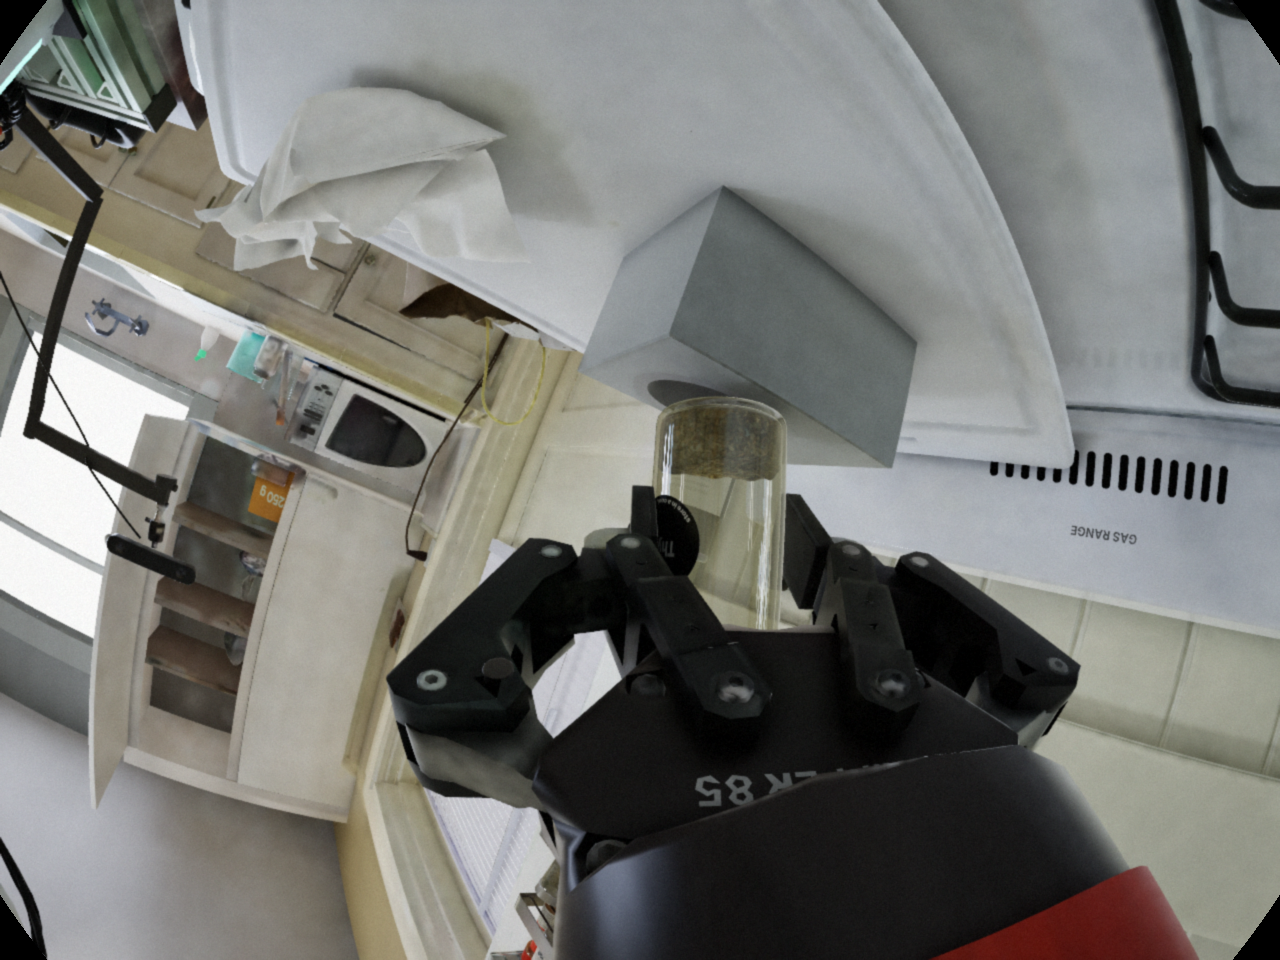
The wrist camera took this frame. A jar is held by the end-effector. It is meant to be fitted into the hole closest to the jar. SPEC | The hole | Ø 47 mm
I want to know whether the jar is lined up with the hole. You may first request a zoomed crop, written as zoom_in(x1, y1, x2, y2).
zoom_in(500, 240, 900, 640)
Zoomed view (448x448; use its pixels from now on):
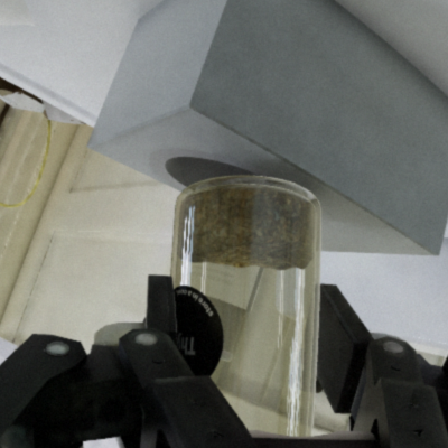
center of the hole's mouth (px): (230, 187)
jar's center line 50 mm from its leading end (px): (240, 364)
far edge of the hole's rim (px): (226, 204)
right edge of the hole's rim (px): (297, 209)
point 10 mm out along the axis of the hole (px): (221, 214)
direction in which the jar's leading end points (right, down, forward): [0.07, -0.98, 0.16]
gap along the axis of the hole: 6.5 mm
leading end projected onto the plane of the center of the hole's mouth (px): (255, 174)
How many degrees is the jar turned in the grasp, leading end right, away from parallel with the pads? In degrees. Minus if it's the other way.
1
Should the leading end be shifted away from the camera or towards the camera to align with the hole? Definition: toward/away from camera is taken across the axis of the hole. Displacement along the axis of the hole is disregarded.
away
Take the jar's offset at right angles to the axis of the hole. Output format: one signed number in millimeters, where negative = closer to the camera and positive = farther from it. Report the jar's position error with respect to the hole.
-21.6
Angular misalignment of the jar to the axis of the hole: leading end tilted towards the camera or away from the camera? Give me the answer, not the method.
away
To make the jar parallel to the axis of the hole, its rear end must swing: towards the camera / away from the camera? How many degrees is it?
away, 2°
